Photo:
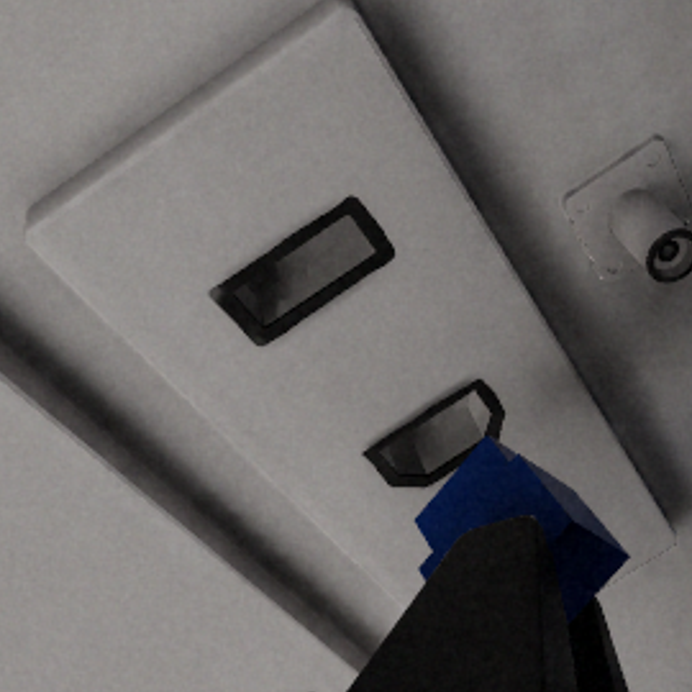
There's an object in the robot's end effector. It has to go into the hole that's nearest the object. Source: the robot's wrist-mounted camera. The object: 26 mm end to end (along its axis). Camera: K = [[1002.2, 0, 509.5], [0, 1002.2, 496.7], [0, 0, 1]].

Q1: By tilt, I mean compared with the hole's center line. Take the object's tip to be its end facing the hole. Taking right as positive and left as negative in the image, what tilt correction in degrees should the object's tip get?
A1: 7°

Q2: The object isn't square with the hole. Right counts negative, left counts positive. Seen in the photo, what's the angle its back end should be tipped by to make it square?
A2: 7°

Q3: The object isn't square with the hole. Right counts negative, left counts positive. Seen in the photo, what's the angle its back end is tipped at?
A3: -7°

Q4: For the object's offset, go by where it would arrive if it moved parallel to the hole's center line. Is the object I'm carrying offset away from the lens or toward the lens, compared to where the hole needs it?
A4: It's offset toward the lens.

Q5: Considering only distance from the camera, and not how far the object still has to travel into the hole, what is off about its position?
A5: It is too close to the camera

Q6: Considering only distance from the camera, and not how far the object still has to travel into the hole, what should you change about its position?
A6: Move it farther from the camera
